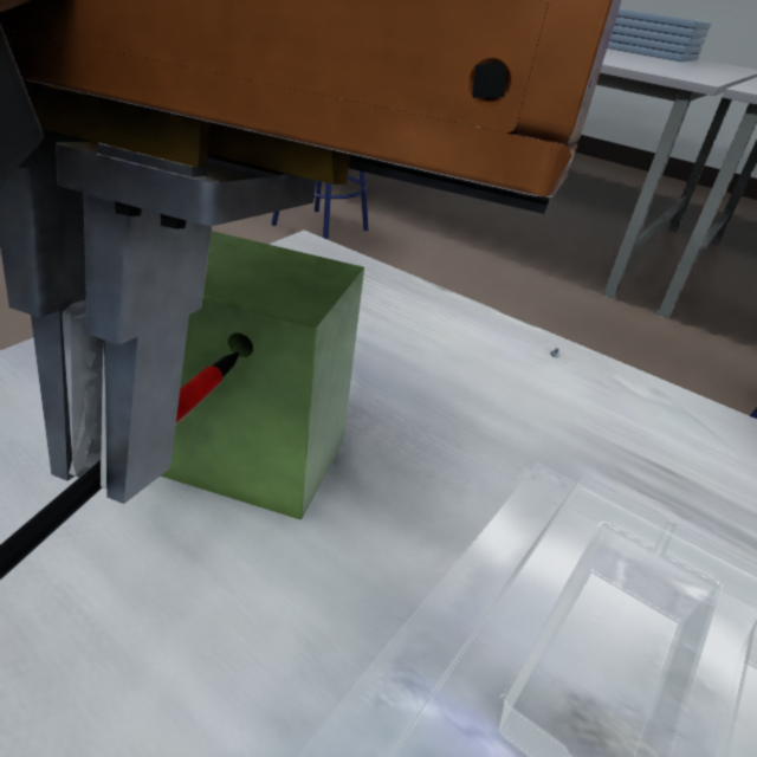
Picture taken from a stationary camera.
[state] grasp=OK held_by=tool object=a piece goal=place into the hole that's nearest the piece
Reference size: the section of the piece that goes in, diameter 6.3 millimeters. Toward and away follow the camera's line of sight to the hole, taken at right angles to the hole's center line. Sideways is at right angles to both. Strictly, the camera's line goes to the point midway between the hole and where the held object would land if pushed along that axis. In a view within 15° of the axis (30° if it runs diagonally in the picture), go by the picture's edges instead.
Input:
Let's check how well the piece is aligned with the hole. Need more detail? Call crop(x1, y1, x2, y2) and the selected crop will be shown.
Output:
crop(140, 290, 260, 410)
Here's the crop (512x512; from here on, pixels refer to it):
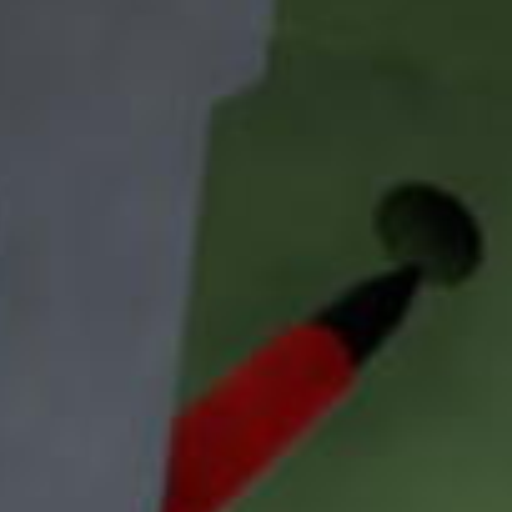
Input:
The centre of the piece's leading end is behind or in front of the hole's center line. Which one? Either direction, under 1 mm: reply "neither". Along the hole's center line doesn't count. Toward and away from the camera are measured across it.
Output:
Behind
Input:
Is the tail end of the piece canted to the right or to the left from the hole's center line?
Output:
Left
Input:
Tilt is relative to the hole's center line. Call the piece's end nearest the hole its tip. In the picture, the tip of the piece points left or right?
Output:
right
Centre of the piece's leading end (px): x=415, y=272
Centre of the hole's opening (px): x=428, y=234
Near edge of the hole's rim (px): x=460, y=201
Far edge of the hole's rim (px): x=397, y=267
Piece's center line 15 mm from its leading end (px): x=294, y=378
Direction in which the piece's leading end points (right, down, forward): [0.34, -0.50, 0.80]
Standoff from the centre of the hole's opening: 1.6 mm
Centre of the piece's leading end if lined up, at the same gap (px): x=417, y=246
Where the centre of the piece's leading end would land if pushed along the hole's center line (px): x=426, y=261
